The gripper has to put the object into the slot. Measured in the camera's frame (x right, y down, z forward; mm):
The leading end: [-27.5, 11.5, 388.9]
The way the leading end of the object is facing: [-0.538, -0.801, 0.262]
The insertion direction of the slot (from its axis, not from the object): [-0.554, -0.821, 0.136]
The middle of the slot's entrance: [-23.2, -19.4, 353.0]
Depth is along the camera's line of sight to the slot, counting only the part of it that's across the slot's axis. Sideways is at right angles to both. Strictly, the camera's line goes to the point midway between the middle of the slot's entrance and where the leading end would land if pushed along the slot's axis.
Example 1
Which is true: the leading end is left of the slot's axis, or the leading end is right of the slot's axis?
left
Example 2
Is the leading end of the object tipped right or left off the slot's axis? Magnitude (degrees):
0 deg
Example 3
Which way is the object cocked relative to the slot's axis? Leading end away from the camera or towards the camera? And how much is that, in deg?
7 deg away
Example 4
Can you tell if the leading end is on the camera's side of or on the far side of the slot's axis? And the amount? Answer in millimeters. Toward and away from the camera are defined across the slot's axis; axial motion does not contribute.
40 mm to the far side
